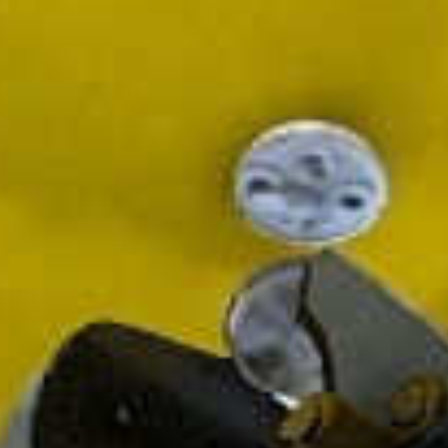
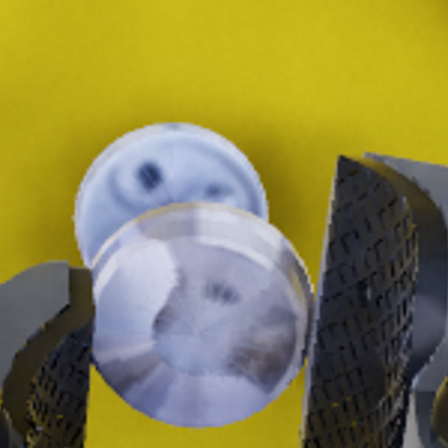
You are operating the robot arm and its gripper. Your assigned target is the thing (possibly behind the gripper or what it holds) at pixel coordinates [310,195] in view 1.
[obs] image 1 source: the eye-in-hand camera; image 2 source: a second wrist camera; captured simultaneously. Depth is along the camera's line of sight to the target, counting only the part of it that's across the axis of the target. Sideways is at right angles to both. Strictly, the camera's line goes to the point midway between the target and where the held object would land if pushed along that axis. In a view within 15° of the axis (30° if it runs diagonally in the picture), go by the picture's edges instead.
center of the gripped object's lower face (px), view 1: (309, 319)
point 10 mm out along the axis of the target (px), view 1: (309, 237)
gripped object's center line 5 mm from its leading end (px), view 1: (309, 339)
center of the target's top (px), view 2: (172, 222)
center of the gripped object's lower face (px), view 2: (197, 307)
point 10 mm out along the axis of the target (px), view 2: (183, 246)
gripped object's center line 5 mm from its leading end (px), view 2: (197, 327)
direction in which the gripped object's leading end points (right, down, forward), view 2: [0.03, -0.31, 0.95]
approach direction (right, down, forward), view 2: [-0.12, -0.22, 0.97]
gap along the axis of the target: 29.0 mm
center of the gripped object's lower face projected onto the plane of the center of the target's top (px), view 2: (163, 229)
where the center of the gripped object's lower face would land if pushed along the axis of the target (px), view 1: (310, 189)
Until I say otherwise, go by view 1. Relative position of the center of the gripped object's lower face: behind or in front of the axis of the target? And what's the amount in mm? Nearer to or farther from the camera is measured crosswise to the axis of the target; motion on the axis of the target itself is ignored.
in front, 1.5 mm
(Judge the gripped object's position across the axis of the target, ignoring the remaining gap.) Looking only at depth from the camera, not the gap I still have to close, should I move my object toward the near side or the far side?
Toward the far side.
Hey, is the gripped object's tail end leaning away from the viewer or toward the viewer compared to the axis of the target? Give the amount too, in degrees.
toward, 10 degrees
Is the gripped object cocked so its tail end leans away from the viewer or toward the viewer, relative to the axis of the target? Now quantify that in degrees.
toward, 10 degrees
